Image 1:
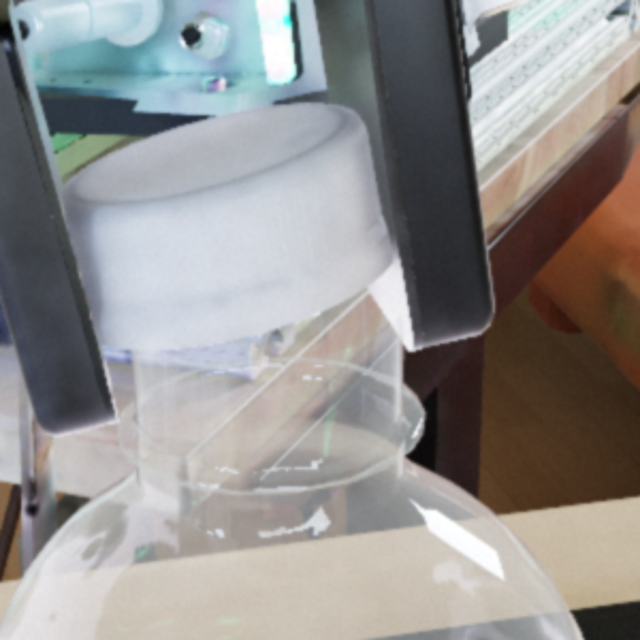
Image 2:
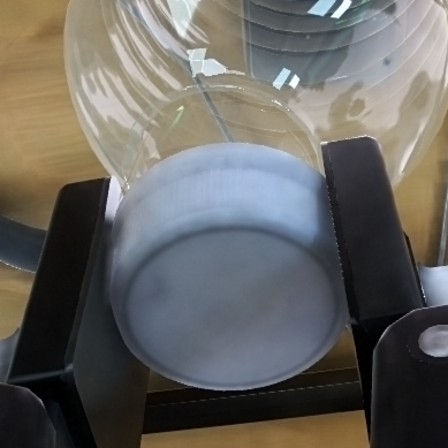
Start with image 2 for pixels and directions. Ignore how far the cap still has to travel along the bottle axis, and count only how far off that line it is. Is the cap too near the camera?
Yes
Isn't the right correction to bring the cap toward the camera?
No
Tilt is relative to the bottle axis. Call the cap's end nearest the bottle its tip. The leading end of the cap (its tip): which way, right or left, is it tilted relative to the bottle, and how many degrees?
Left, 9.3°
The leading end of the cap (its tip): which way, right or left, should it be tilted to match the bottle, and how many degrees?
Right, 9.3°
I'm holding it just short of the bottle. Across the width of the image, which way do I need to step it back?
To the left.
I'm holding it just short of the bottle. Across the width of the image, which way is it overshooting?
To the right.
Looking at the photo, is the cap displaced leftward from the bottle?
No
